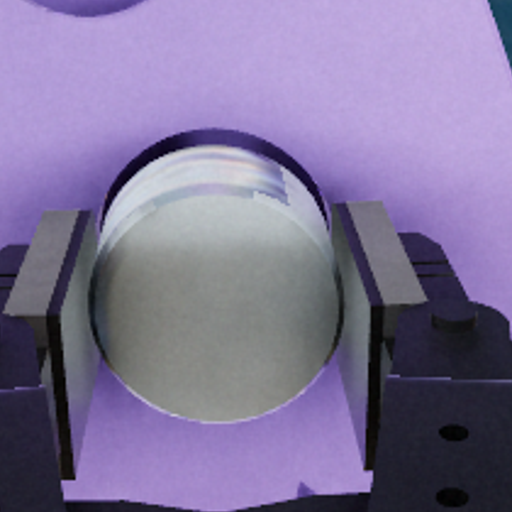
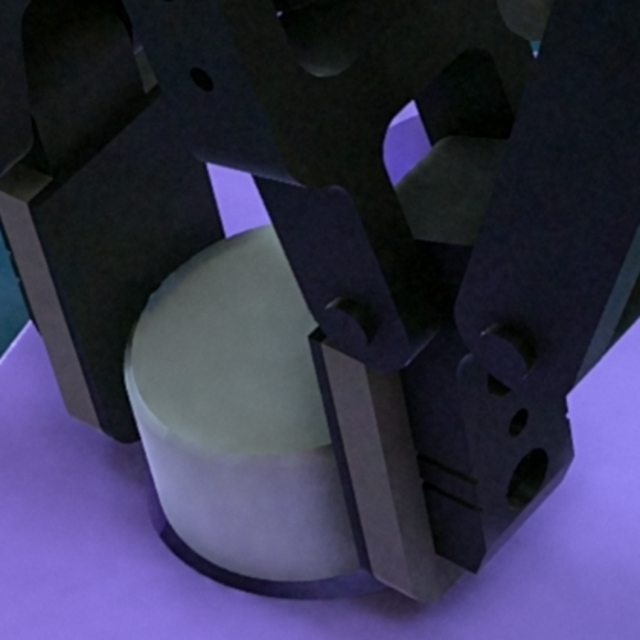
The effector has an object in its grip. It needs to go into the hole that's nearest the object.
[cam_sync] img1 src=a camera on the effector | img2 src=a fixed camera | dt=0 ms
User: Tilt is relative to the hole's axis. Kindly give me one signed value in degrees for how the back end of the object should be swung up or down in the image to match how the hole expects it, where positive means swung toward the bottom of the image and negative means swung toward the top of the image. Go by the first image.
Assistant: -11°
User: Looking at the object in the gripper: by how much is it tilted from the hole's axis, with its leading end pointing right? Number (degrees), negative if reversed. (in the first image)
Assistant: 0
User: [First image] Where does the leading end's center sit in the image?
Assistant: (215, 259)
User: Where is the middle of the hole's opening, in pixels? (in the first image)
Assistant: (215, 253)
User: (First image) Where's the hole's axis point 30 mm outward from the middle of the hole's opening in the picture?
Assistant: (218, 304)
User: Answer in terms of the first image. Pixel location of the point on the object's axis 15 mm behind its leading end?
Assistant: (217, 303)
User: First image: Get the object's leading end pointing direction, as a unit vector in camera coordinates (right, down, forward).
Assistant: [0.00, -0.27, 0.96]
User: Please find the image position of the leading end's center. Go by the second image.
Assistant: (314, 452)
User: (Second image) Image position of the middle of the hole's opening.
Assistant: (316, 480)
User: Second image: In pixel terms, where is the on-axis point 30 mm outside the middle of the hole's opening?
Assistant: (305, 250)
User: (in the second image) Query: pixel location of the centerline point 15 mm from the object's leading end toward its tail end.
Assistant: (291, 355)
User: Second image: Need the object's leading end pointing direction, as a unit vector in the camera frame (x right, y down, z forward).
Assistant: [0.24, 0.67, 0.70]
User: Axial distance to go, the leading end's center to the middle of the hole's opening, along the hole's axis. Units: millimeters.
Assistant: 3.8 mm
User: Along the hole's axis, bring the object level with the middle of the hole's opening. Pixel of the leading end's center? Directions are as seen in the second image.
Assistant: (315, 480)
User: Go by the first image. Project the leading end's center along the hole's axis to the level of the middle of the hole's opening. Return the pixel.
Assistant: (215, 254)
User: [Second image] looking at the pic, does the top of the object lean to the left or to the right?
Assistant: left
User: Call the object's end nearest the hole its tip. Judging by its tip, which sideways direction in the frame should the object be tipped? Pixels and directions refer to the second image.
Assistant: Left
